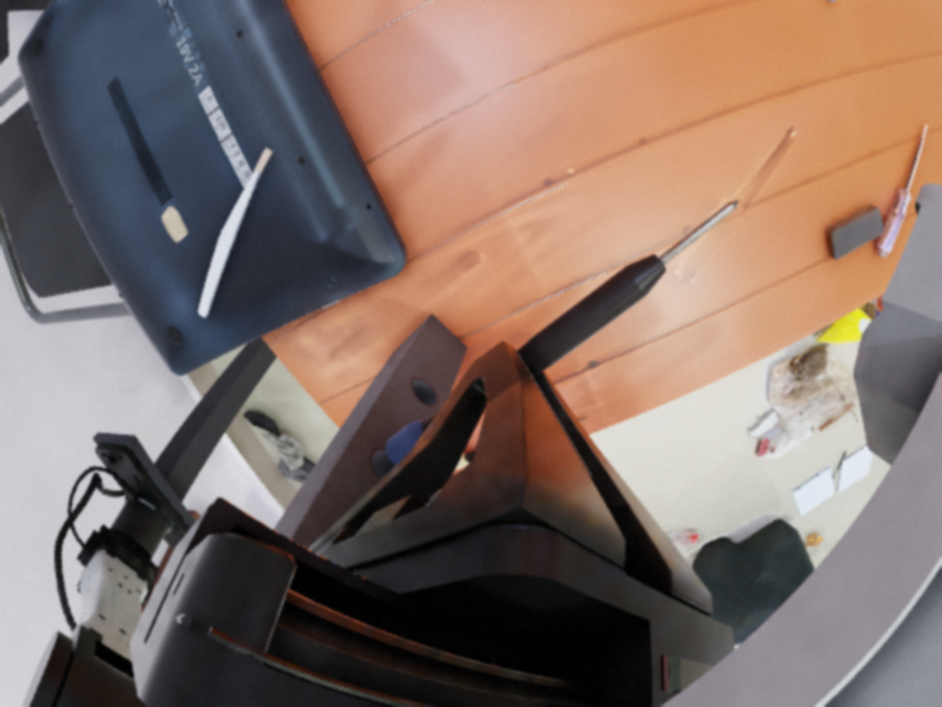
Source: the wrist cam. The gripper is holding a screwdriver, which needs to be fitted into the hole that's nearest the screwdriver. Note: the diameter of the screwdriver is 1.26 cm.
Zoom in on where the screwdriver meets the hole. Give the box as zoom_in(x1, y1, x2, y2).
zoom_in(320, 360, 470, 510)
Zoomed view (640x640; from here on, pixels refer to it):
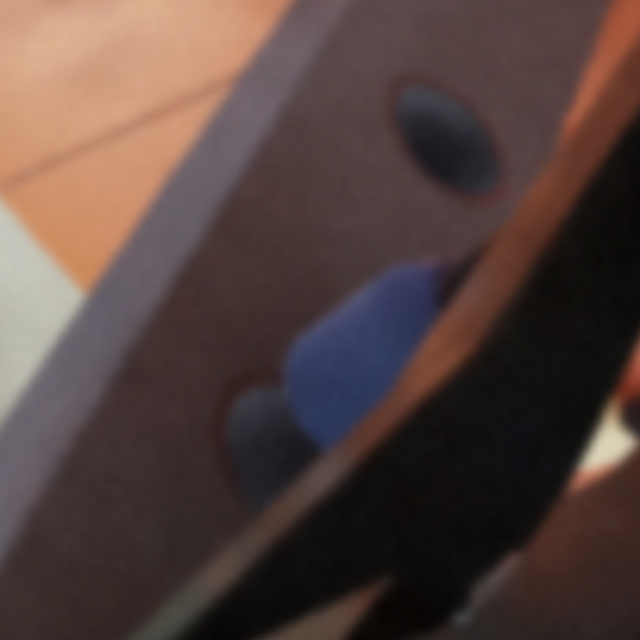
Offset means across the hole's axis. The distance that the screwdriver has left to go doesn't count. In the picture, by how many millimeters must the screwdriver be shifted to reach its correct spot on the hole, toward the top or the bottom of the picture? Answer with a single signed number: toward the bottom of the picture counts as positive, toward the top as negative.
+2 mm
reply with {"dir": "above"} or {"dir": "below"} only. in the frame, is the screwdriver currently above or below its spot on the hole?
{"dir": "above"}
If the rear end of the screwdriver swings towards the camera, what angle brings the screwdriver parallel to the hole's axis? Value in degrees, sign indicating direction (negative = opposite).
-3.4
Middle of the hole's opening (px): (297, 461)
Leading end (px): (336, 404)
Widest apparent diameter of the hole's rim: 173 px
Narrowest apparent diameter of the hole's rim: 115 px
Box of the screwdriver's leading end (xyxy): [274, 337, 396, 473]
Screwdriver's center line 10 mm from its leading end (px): (410, 353)
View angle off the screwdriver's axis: 46.1°
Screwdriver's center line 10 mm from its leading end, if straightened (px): (410, 346)
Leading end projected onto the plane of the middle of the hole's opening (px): (286, 443)
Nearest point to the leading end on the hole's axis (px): (348, 422)
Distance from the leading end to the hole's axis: 2 mm
